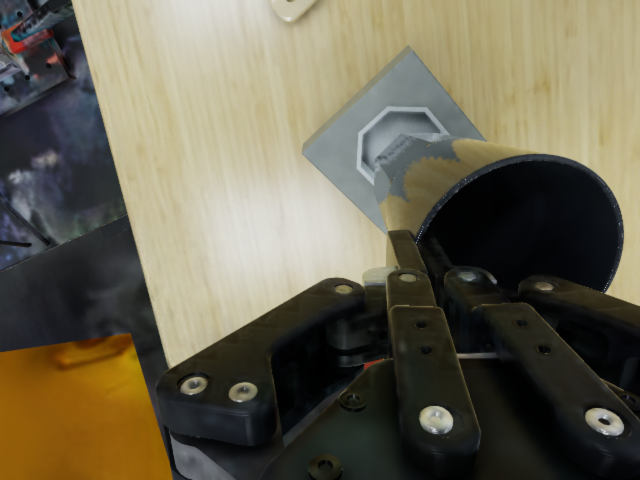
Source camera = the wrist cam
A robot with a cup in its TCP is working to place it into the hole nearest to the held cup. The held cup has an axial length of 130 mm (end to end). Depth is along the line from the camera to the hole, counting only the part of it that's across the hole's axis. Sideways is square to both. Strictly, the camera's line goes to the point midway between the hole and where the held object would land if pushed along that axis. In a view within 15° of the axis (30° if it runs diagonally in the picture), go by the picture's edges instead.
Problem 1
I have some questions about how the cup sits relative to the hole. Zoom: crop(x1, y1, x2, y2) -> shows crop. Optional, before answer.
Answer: crop(240, 80, 580, 420)
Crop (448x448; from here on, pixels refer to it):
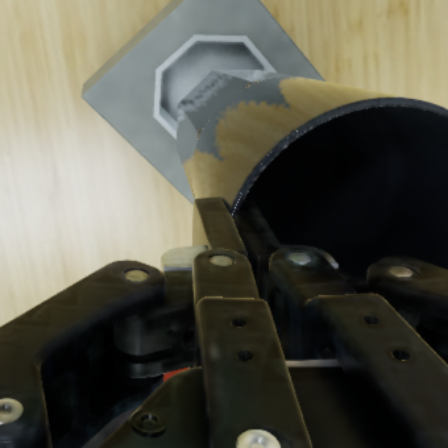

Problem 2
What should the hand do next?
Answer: Swing the cup's back end 10° left and 6° away from the camera, pivoting on its leading end. Move the cup 2 mm left and 6 mm toward the camera. Then slide it straight in.

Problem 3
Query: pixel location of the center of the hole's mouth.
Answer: [213, 95]

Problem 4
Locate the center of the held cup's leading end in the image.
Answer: [229, 124]

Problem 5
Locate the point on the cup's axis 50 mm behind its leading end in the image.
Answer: [265, 156]

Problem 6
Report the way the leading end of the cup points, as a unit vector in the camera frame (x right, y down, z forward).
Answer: [-0.09, -0.38, 0.92]

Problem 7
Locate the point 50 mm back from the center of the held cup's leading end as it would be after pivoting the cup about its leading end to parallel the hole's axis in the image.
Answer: [248, 175]

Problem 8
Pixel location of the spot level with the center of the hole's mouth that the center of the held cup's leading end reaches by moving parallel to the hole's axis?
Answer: [221, 103]
